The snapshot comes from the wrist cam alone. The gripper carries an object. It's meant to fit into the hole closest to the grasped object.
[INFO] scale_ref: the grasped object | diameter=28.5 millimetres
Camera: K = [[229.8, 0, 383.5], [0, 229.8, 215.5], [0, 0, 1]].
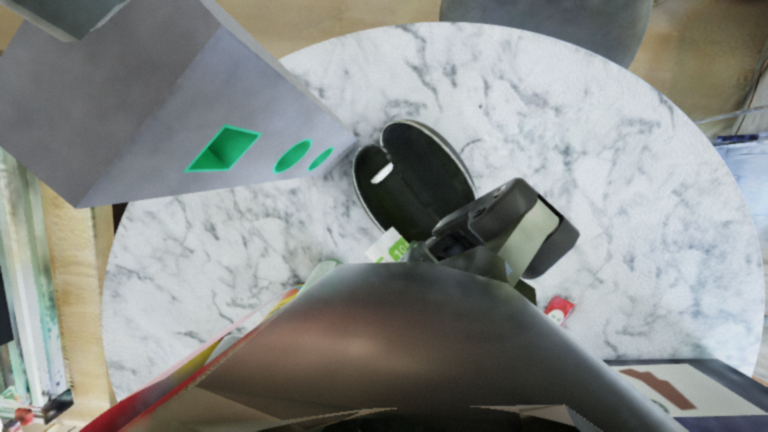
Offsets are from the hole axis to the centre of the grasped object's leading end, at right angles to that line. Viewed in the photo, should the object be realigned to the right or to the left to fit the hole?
Left
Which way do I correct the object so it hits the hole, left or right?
left
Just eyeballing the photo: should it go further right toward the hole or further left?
It should go further left.
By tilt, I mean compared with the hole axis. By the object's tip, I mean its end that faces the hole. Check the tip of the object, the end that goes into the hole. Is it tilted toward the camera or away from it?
Away from it
